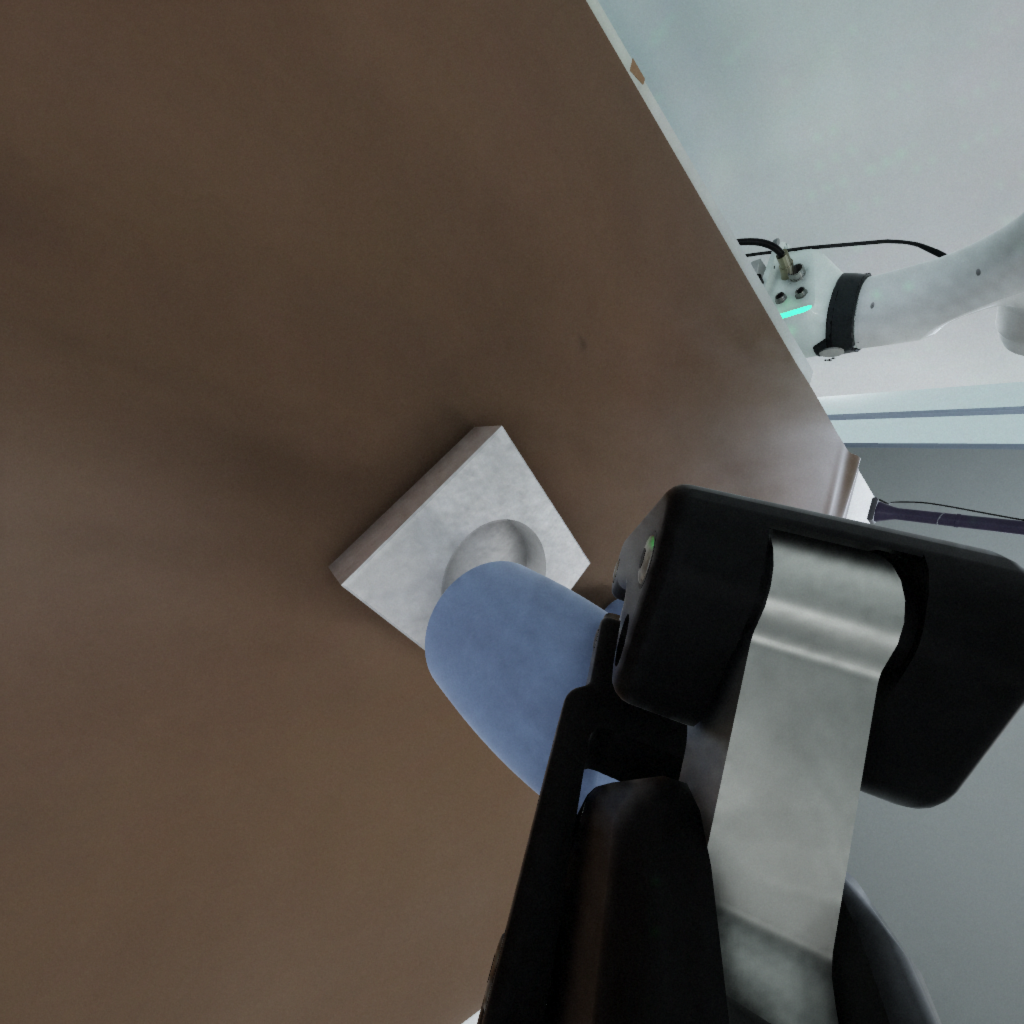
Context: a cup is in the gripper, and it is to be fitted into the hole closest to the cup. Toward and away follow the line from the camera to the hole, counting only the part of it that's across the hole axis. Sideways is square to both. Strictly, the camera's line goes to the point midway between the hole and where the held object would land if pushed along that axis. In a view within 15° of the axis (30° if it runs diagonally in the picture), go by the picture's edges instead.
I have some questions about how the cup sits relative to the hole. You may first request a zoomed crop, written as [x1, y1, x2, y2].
[300, 450, 670, 820]
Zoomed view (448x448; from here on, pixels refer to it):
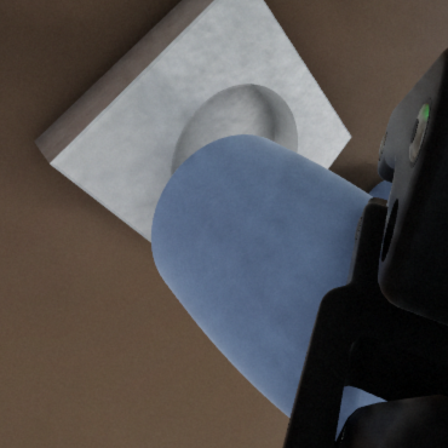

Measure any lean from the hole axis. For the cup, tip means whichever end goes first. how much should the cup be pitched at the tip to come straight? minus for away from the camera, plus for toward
+7°

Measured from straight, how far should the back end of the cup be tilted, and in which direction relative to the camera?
7°, away from the camera

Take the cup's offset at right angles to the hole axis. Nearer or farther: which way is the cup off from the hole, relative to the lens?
Nearer
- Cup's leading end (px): x=234, y=218
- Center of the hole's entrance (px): x=240, y=158
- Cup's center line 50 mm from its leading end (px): x=299, y=270
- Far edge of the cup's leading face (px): x=289, y=250
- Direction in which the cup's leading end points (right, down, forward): [-0.51, -0.09, 0.86]
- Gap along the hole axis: 30.2 mm
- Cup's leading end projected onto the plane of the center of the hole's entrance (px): x=201, y=193
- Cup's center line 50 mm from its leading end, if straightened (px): x=310, y=275
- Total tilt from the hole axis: 7 degrees
